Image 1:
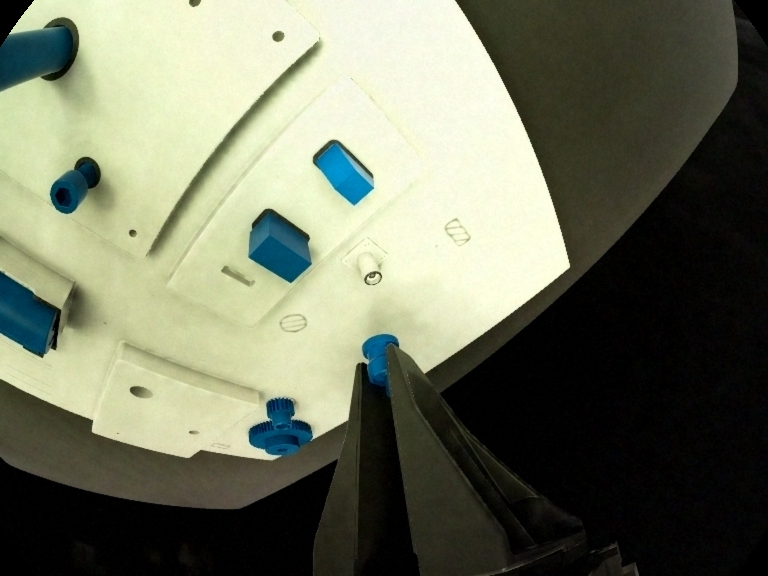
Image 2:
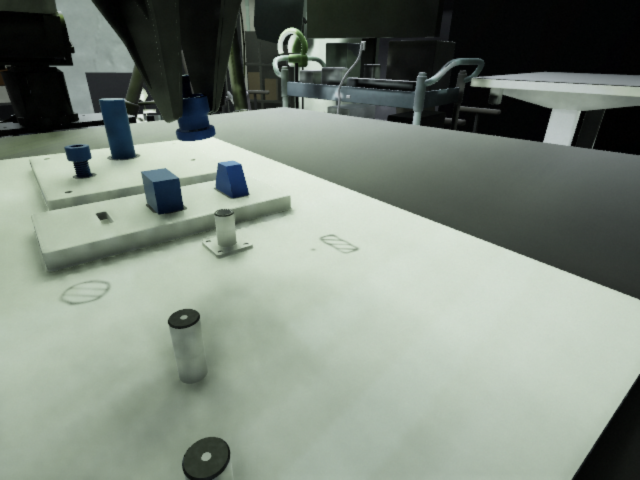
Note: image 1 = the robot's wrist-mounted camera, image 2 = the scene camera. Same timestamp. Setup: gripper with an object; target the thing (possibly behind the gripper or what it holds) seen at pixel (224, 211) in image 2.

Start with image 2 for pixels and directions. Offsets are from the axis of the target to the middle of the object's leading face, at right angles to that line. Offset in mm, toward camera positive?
1.2 mm
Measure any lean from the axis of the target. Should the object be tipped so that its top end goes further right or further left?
right
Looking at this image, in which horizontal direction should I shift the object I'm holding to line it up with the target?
To the right.
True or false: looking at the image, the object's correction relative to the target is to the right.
True
